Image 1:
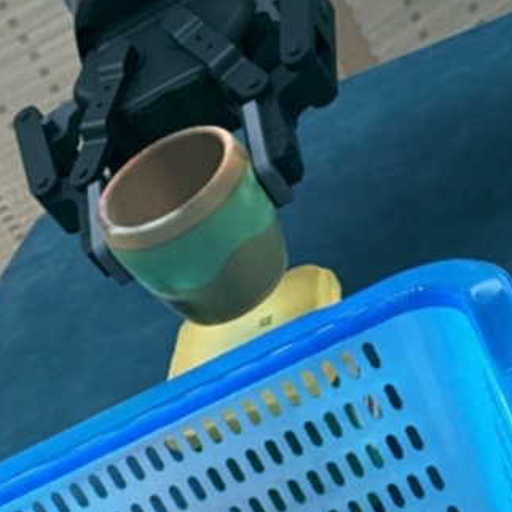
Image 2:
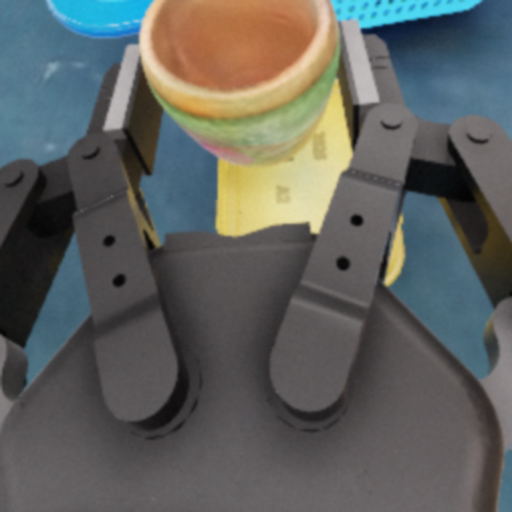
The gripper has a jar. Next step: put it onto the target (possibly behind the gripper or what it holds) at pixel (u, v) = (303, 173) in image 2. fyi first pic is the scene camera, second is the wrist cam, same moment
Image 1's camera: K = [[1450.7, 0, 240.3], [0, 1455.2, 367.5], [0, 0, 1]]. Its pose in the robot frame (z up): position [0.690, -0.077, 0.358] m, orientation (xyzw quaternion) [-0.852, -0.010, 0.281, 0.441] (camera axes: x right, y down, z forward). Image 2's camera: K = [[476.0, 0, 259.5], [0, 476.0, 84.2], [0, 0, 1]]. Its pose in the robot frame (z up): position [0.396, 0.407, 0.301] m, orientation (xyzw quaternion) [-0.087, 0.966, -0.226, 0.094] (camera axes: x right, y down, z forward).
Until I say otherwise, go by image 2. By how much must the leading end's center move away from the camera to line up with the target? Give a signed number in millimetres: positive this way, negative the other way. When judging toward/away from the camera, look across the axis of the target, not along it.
-17.3
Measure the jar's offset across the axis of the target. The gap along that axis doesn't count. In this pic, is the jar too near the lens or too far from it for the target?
Too far
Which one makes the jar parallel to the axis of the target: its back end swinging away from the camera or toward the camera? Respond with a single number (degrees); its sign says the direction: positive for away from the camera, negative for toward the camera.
-8
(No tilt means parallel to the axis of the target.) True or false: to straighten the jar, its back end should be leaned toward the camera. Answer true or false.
true
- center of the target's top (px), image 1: (242, 339)
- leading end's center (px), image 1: (235, 284)
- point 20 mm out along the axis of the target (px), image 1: (218, 299)
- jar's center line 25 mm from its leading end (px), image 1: (202, 235)
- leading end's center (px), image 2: (259, 114)
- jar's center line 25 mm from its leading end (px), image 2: (249, 75)
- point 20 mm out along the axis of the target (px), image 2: (300, 158)
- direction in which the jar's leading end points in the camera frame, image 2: [0.14, 0.58, 0.80]
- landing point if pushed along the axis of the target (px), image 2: (269, 142)
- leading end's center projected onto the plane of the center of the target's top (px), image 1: (272, 345)
